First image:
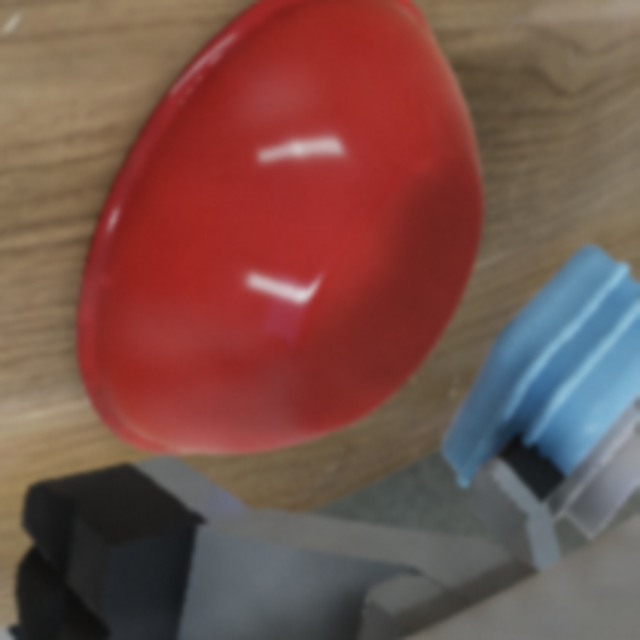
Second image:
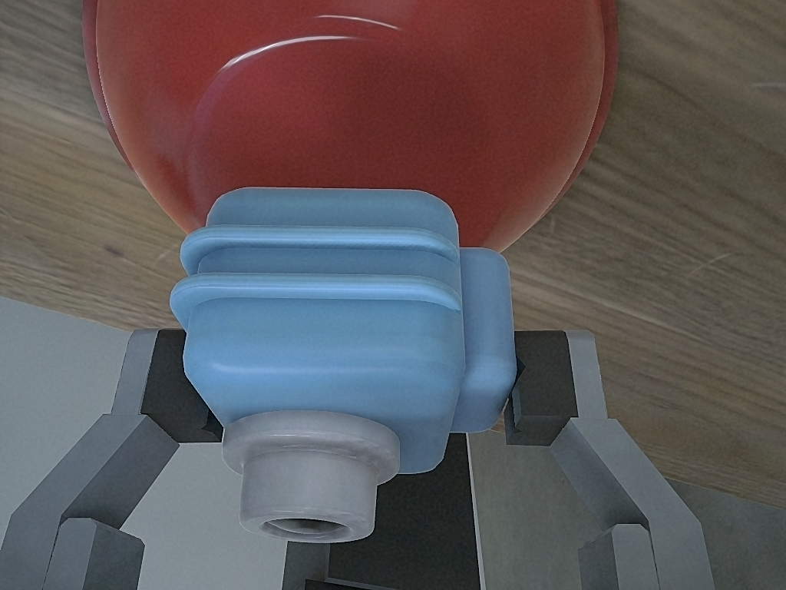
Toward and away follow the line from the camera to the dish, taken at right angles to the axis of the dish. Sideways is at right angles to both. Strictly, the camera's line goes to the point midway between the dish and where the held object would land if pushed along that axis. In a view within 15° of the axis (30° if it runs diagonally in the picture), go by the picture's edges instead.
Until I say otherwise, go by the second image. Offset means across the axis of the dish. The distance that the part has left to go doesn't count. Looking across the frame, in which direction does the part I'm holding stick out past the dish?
To the right.
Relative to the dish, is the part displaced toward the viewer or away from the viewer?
Toward the viewer
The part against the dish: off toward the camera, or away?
toward the camera
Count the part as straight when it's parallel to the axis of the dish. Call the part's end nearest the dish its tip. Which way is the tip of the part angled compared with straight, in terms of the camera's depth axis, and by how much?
Toward the camera, 15°
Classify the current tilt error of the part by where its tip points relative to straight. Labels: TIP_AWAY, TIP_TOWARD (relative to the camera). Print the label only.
TIP_TOWARD
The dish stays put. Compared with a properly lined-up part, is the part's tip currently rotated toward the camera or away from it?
The tip is rotated 15° toward the camera.
